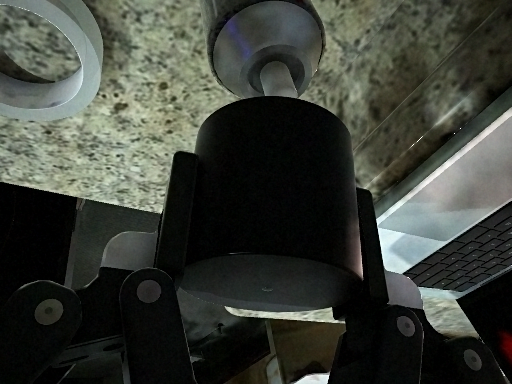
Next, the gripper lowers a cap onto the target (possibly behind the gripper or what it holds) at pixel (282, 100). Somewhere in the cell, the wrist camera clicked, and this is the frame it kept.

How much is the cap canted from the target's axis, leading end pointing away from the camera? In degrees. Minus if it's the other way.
-4
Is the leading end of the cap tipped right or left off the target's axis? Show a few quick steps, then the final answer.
Leading end at (273, 150)
30 mm back along its center line: (269, 232)
If it were straight, that would be at (293, 224)
The difference has a component of 25.6 px left
At about 3.42 px/mm, that's 25.6 / 3.42 = 7.5 mm
Its rear end leans asin(7.5 / 30) = 14° that way, so its leading end points right
=> Right
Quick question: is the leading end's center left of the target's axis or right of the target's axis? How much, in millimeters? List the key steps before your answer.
Leading end at (273, 150), target at (282, 100)
Gap along the axis ≈ 27.0 mm
Pushed straight on, it lands at (259, 99)
Its miss has a component of 21.9 px left
Scale that way ≈ 2.66 px/mm
Offset = 21.9 / 2.66 = 8.2 mm
=> 8.2 mm left
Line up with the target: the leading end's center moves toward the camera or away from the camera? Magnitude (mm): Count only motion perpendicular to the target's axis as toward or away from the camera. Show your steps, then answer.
Leading end at (273, 150), target at (282, 100)
Gap along the axis ≈ 27.0 mm
Pushed straight on, it lands at (259, 99)
Its miss has a component of 7.5 px toward the camera
Scale that way ≈ 2.07 px/mm
Offset = 7.5 / 2.07 = 3.6 mm
=> 3.6 mm away
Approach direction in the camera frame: [-0.16, -0.77, 0.62]
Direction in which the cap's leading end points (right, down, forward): [0.06, -0.86, 0.51]
